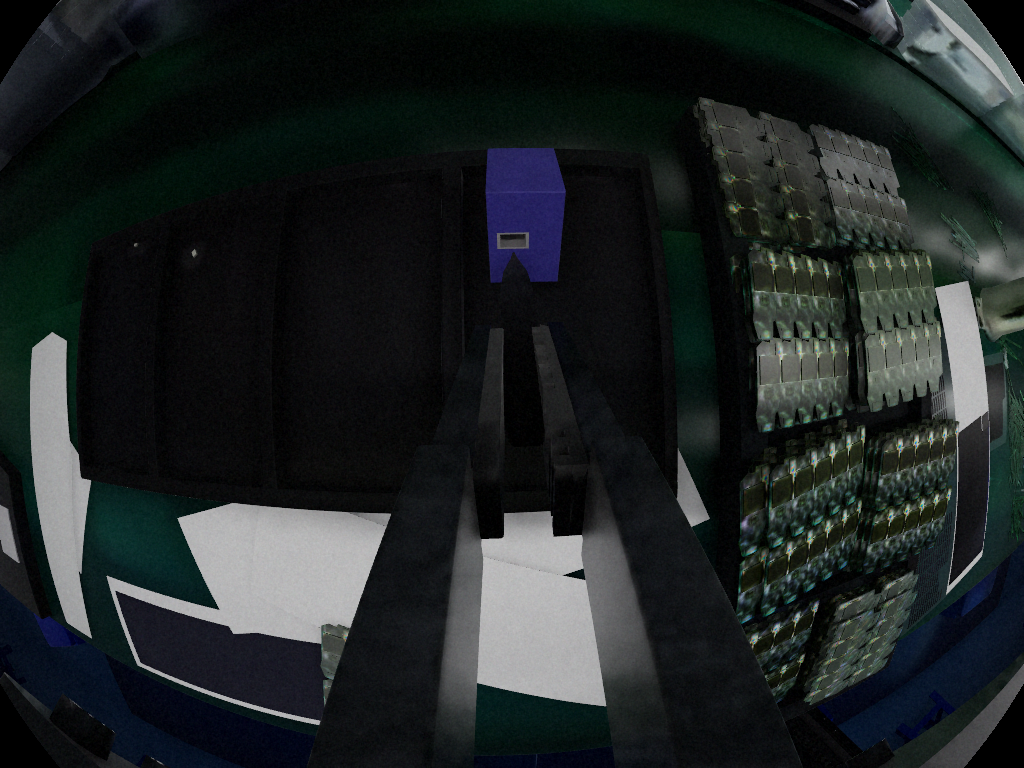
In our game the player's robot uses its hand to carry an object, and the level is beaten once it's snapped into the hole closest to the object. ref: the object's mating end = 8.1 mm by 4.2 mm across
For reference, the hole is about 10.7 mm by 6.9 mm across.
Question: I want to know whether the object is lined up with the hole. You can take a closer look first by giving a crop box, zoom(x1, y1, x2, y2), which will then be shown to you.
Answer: zoom(460, 200, 560, 300)
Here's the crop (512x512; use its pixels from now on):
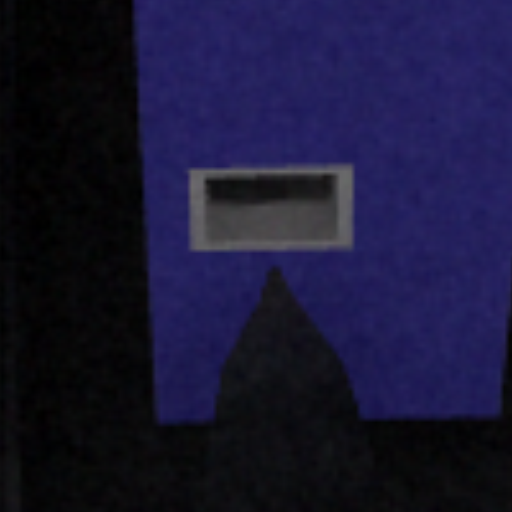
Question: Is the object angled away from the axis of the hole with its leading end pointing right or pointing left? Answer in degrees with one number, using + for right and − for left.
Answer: 0
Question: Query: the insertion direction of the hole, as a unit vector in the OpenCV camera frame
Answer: [-0.03, -0.83, 0.56]
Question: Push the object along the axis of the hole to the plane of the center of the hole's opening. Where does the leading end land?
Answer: (273, 235)
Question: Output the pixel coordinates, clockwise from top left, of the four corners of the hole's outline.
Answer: (205, 177), (337, 174), (335, 240), (207, 242)
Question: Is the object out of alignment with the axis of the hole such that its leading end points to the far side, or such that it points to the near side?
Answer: far side
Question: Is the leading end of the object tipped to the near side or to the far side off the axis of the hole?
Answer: far side
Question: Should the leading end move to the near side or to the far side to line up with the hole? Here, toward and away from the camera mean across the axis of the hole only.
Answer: near side
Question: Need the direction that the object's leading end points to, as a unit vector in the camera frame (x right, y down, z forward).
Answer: [0.00, -0.53, 0.85]
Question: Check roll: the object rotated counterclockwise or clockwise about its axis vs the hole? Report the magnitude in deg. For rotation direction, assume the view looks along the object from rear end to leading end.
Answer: 1° counterclockwise
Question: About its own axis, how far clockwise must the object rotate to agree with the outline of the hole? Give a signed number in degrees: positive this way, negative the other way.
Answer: 1
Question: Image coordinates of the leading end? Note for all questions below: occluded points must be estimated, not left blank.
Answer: (275, 276)
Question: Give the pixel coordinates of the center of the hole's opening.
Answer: (271, 208)
